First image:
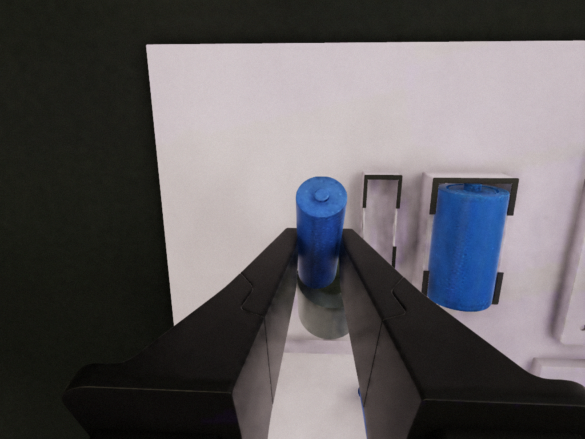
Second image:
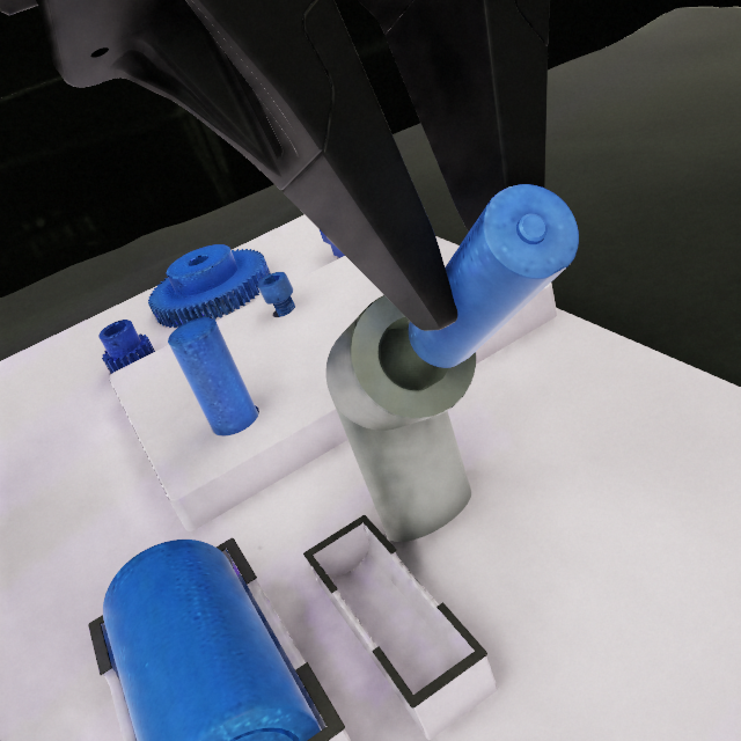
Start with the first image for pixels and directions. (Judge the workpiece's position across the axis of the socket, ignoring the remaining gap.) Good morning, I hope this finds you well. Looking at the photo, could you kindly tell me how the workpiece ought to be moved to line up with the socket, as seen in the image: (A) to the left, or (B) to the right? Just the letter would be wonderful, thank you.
B
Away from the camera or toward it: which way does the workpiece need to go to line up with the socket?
away
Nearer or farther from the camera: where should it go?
farther
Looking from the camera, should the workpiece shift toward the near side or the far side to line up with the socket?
Far side
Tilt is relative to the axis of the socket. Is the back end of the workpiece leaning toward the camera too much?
Yes
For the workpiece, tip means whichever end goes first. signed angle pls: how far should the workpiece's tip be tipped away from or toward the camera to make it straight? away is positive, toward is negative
-6°
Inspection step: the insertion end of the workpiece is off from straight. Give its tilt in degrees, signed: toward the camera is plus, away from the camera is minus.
-6°
